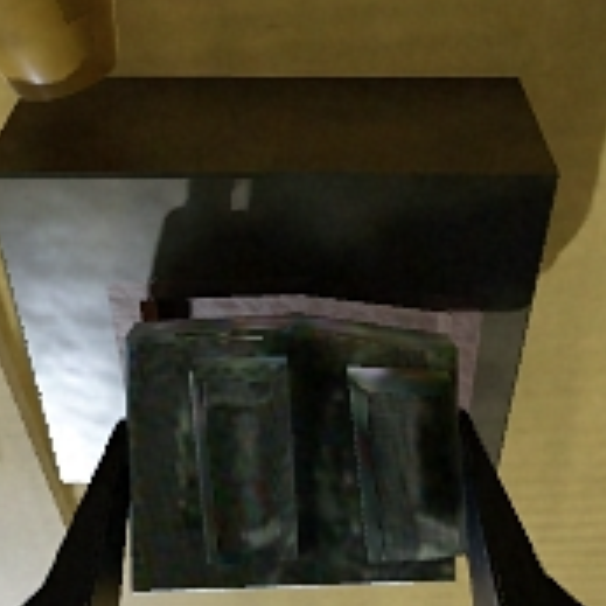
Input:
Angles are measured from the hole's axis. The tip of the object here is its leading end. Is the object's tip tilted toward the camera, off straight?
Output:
No.
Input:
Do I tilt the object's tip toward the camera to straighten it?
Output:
Yes.
